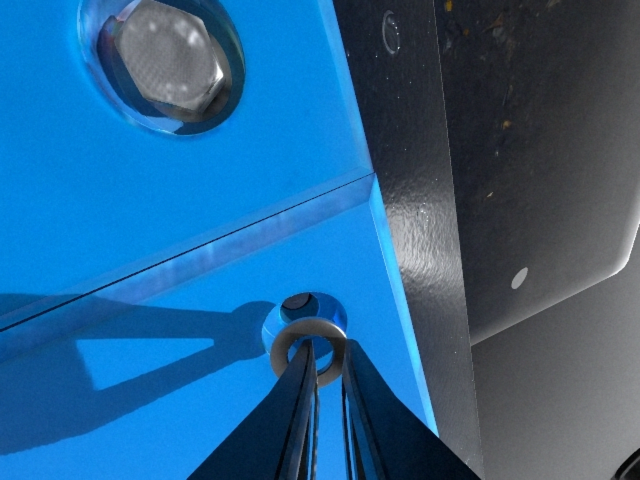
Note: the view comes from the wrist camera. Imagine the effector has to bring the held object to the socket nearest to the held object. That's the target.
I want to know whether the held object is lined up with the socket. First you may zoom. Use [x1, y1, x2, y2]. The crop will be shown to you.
[210, 220, 420, 430]
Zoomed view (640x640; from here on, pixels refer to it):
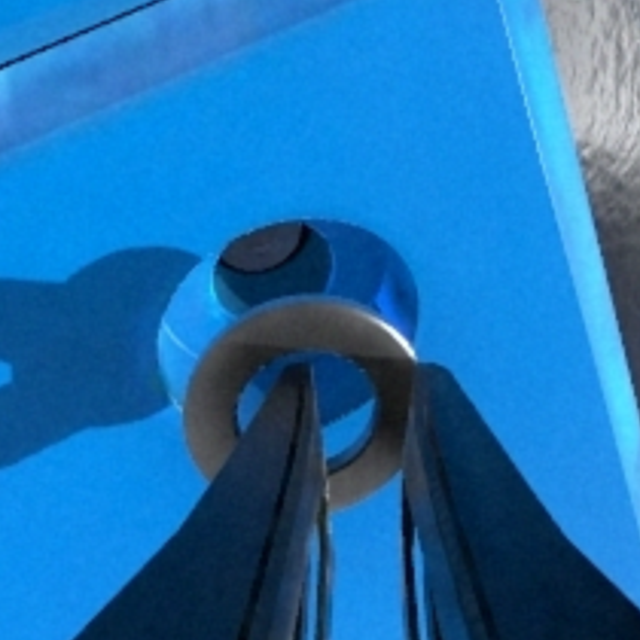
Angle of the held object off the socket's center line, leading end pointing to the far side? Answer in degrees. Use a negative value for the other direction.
+10.4
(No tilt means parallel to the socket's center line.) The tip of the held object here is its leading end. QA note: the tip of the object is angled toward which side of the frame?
Right
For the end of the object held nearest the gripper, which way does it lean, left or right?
left
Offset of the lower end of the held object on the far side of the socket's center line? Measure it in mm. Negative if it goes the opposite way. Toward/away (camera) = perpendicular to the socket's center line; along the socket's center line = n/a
-5.9
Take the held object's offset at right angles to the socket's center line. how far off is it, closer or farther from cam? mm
closer, 5.9 mm
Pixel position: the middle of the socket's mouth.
(293, 335)
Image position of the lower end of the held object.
(305, 401)
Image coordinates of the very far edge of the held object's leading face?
(332, 499)
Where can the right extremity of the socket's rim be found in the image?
(416, 290)
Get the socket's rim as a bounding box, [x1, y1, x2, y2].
[158, 220, 417, 439]
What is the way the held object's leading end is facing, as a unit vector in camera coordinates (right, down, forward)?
[-0.11, -0.20, 0.97]
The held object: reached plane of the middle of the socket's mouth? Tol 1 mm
No
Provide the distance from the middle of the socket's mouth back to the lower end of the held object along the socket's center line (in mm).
18.4
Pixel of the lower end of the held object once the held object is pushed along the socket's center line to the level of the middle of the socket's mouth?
(277, 307)
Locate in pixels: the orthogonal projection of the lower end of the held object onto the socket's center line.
(323, 432)
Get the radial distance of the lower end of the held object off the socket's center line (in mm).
6.0
